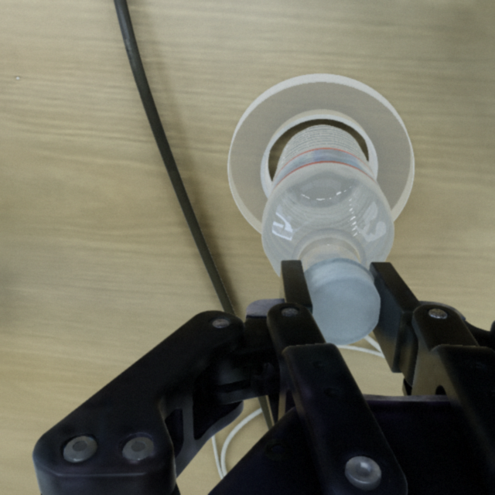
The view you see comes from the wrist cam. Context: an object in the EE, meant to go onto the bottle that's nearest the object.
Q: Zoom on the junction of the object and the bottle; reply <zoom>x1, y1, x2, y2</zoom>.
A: <zoom>250, 170, 410, 330</zoom>
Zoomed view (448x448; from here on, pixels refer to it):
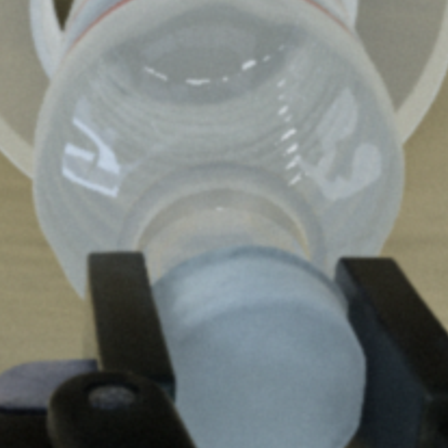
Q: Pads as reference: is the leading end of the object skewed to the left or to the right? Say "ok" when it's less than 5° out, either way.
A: ok
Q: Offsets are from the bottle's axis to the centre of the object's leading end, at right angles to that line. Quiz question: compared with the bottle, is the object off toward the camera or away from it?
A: Toward it
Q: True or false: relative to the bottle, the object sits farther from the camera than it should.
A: False
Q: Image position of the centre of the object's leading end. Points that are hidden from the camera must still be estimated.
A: (239, 349)
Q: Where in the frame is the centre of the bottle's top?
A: (222, 292)
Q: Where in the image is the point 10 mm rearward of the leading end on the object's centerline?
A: (253, 389)
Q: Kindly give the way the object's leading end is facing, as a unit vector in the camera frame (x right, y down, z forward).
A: [0.00, -0.38, 0.93]
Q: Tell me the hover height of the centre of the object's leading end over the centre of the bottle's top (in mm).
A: 20.6
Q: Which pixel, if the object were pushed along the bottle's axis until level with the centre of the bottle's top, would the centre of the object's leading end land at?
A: (232, 279)
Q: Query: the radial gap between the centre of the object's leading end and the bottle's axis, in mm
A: 2.5
